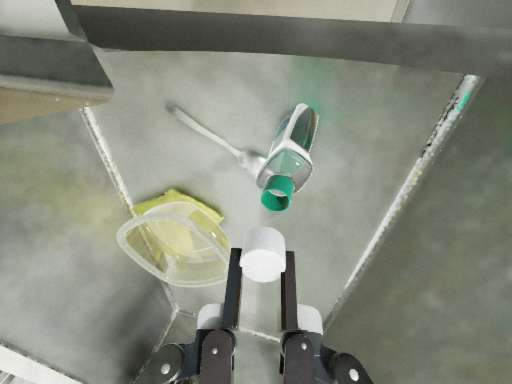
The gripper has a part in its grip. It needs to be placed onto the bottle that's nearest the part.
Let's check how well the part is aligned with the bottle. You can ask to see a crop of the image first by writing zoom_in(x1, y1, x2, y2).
zoom_in(200, 160, 340, 300)
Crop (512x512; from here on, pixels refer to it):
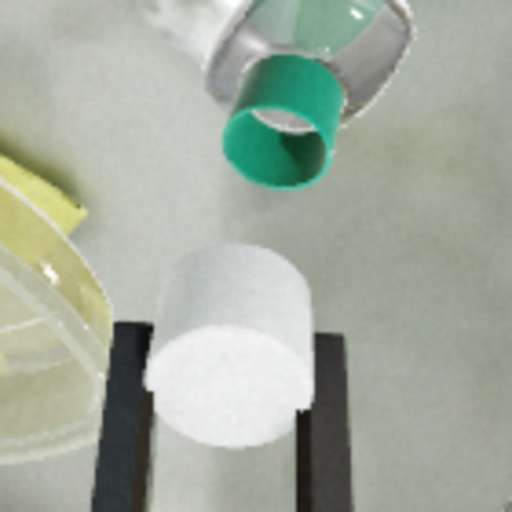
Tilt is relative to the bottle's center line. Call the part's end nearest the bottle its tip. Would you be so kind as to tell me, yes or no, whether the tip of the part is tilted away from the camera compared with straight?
Yes
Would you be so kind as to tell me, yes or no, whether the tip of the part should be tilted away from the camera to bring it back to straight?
No
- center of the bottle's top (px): (276,149)
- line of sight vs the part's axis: 42°
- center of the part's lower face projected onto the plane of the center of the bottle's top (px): (273,166)
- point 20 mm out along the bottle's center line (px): (253,230)
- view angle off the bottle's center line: 43°
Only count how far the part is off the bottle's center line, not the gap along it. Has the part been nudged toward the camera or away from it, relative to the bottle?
Away from it
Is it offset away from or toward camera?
Away
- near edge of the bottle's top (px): (287,107)
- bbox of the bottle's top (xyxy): [221, 105, 332, 190]
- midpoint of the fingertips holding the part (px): (228,347)
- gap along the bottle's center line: 31.4 mm
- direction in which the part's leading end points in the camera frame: [0.09, -0.49, 0.87]
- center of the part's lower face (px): (235,301)
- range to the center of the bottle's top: 15.1 cm
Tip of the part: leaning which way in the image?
Left
